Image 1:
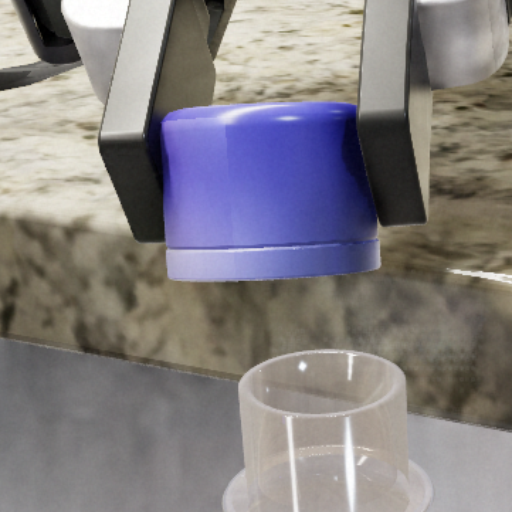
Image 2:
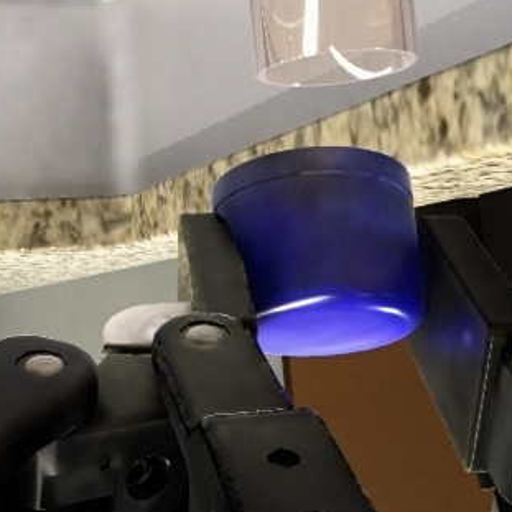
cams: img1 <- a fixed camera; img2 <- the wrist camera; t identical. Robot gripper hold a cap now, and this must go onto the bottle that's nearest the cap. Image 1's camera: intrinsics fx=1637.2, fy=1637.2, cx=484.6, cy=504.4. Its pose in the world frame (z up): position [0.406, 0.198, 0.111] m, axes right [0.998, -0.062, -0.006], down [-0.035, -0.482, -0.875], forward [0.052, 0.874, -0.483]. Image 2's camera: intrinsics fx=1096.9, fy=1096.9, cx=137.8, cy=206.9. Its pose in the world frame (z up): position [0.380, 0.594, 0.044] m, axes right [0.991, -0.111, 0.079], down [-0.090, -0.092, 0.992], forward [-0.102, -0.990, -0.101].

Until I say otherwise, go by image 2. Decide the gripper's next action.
Tilt the cap's back end 17 degrees away from the camera, pivoting on its leading end. Shift the cap 6 mm right. Then guide it straight on.
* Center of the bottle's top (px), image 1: (322, 382)
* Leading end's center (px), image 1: (275, 273)
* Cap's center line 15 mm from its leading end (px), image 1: (267, 167)
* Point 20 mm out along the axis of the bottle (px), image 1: (315, 257)
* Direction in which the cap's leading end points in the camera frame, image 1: [0.04, 0.98, 0.20]
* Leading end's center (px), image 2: (309, 188)
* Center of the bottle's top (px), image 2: (336, 68)
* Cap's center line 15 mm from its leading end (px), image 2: (318, 279)
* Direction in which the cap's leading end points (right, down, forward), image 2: [-0.02, -0.92, 0.39]
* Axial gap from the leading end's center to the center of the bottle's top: 18 mm
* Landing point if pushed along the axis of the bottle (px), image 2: (298, 73)
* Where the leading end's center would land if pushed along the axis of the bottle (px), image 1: (283, 387)
